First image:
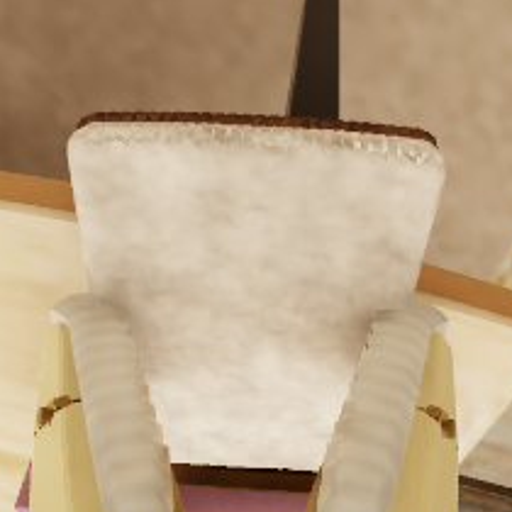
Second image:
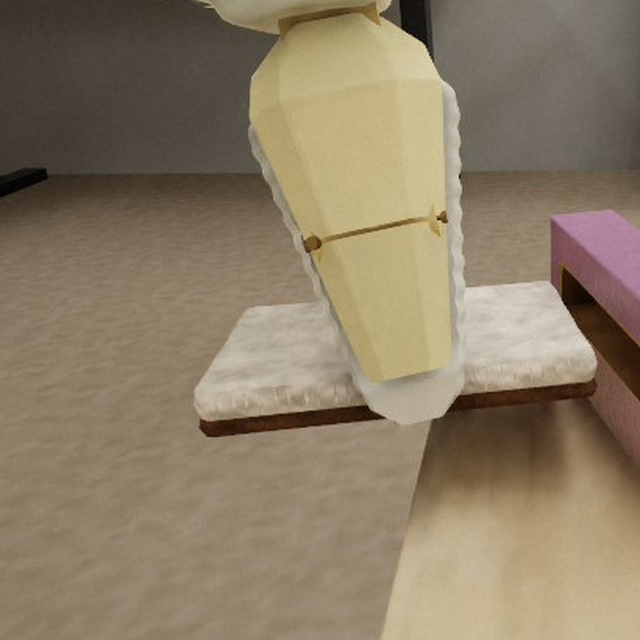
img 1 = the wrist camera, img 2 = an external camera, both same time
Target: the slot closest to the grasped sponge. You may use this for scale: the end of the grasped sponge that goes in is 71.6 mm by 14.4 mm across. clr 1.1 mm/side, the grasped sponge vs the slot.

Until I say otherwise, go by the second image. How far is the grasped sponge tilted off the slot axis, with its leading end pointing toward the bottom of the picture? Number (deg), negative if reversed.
2
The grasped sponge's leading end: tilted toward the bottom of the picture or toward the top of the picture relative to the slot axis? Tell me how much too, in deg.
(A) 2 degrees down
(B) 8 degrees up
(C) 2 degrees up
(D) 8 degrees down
A
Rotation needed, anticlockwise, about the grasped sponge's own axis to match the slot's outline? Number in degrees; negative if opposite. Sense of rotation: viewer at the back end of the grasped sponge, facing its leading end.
-6
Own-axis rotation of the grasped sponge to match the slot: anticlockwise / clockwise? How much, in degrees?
clockwise, 6 degrees
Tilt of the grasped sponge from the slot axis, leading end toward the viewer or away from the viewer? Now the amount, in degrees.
toward, 7 degrees
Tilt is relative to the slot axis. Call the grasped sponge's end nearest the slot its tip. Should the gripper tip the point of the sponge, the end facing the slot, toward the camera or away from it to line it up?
Away from it
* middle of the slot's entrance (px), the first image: (244, 465)
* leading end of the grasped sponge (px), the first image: (241, 451)
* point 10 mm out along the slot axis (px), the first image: (241, 447)
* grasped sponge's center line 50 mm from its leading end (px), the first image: (247, 333)
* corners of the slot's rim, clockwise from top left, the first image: (136, 437), (364, 449), (363, 495), (125, 480)
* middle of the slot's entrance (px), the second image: (599, 328)
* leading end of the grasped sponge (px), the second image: (575, 331)
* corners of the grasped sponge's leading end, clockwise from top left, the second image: (554, 281), (600, 349), (601, 395), (555, 316)
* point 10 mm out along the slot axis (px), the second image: (568, 332)
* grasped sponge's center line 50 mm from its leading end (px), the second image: (412, 347)
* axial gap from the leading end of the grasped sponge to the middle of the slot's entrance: 0.79 cm
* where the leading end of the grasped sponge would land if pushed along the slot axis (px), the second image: (599, 327)
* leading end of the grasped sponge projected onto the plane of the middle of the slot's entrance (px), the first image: (244, 466)
